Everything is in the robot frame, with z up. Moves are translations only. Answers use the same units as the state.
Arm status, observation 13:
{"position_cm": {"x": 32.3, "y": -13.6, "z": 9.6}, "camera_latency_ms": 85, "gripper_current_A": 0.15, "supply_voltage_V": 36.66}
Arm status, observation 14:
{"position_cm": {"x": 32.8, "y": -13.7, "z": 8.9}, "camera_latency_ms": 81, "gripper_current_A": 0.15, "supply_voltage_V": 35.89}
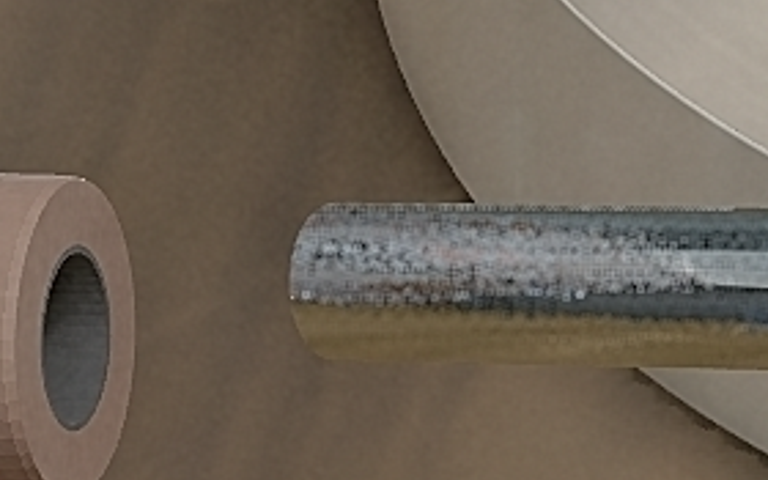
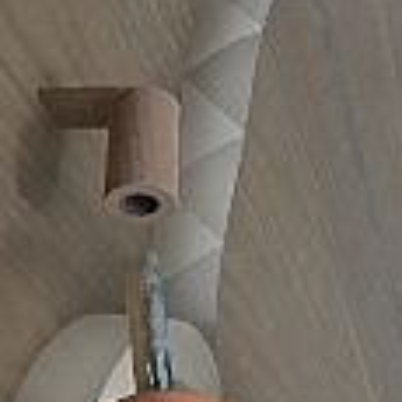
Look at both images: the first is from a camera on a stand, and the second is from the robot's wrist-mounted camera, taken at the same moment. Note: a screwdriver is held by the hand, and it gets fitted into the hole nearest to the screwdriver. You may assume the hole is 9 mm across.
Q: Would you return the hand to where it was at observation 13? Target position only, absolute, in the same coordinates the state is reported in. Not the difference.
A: {"x": 32.3, "y": -13.6, "z": 9.6}
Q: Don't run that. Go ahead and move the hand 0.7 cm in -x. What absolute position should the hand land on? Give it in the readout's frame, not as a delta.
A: {"x": 32.1, "y": -13.7, "z": 8.9}
